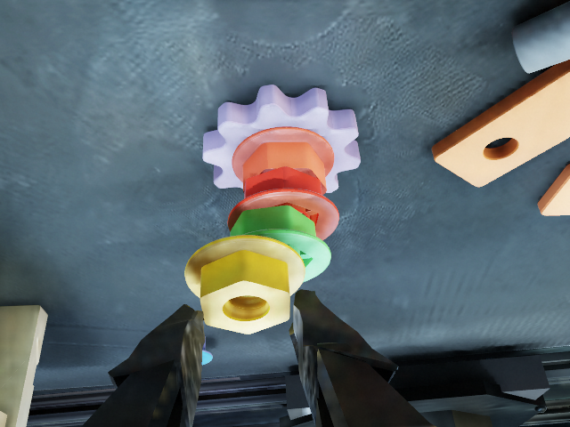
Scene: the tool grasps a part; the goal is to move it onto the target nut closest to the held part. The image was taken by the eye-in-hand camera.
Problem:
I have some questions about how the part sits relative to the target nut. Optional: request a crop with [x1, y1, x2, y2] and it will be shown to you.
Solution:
[140, 157, 410, 427]
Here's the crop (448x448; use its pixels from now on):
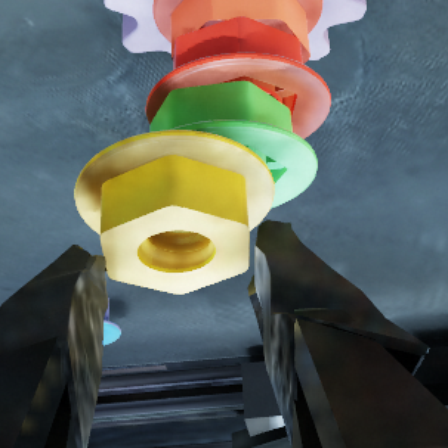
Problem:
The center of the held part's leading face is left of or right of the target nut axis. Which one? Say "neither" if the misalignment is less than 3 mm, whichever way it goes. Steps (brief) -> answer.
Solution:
Leading end at x=175, y=190, target nut at x=222, y=178
Gap along the axis ≈ 4.1 mm
Pushed straight on, it lands at x=175, y=169
Its miss has a component of 47.3 px left
Scale that way ≈ 5.61 px/mm
Offset = 47.3 / 5.61 = 8.4 mm
So: Left
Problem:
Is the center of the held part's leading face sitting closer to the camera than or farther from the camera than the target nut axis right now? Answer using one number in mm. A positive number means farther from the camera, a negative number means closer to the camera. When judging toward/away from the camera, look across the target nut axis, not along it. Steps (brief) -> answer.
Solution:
Leading end at x=175, y=190, target nut at x=222, y=178
Gap along the axis ≈ 4.1 mm
Pushed straight on, it lands at x=175, y=169
Its miss has a component of 10.1 px closer to the camera
Scale that way ≈ 2.64 px/mm
Offset = 10.1 / 2.64 = 3.8 mm
So: -3.8
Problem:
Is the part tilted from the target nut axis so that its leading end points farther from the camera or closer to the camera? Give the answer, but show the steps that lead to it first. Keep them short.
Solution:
If it were straight, the part would be seen about 63° from end-on
It's seen about 54° from end-on
Its tail end leans 63 - 54 = 9° closer to the camera, so its leading end points farther from the camera
So: Farther
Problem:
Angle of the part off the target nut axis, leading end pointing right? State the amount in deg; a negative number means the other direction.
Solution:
0
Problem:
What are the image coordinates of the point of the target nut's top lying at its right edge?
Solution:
x=318, y=173
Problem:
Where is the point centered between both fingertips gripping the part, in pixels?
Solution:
x=178, y=254
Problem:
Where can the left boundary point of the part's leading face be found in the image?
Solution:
x=75, y=195
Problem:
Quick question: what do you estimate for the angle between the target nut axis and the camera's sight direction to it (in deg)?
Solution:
62°
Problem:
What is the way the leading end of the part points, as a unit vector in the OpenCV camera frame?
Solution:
[-0.07, -0.74, 0.67]
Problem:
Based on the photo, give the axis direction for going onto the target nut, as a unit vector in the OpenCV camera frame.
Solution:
[-0.06, -0.84, 0.55]
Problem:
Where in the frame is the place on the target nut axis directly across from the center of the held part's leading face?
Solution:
x=223, y=198
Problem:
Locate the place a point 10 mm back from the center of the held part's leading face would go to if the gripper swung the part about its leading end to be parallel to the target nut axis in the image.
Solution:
x=176, y=243
